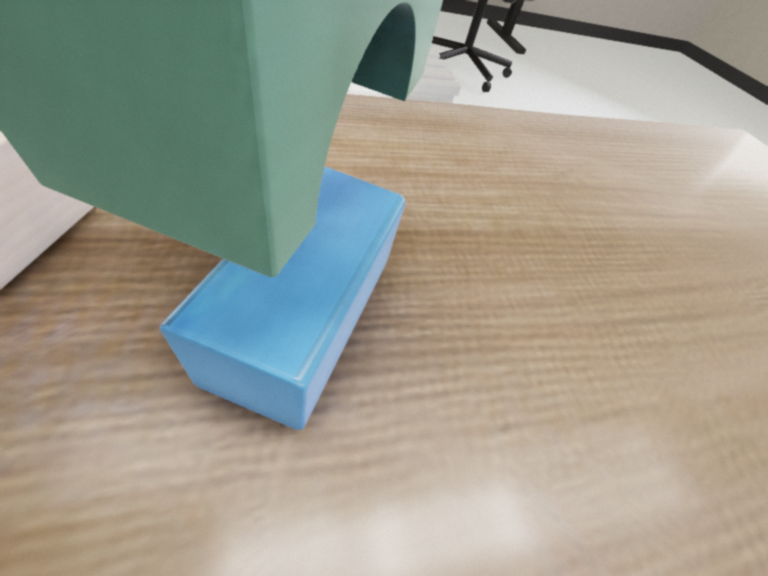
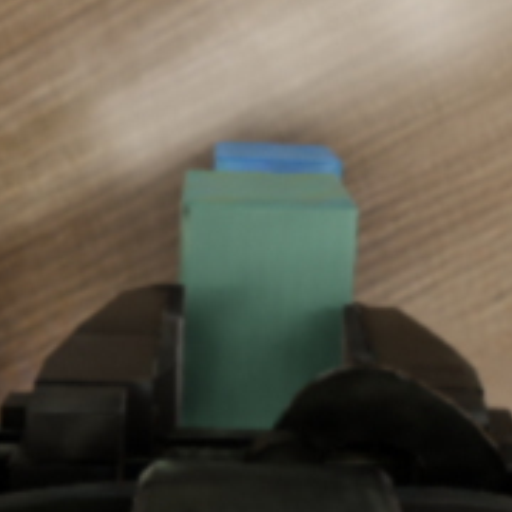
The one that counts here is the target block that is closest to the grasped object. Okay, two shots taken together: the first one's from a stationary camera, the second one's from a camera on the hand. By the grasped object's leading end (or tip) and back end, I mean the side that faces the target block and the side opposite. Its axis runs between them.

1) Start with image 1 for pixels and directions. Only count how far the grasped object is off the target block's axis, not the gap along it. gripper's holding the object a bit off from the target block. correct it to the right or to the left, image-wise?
to the right
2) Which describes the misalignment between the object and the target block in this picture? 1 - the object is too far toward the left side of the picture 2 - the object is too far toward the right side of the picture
1
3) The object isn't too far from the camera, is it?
Yes, it is.
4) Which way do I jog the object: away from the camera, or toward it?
toward
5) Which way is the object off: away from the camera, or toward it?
away
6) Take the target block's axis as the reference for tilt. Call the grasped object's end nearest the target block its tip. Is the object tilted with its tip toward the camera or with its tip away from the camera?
It's tilted 2° with its tip away from the camera.
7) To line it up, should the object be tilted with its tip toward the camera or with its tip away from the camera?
Tilt it 2° with its tip toward the camera.
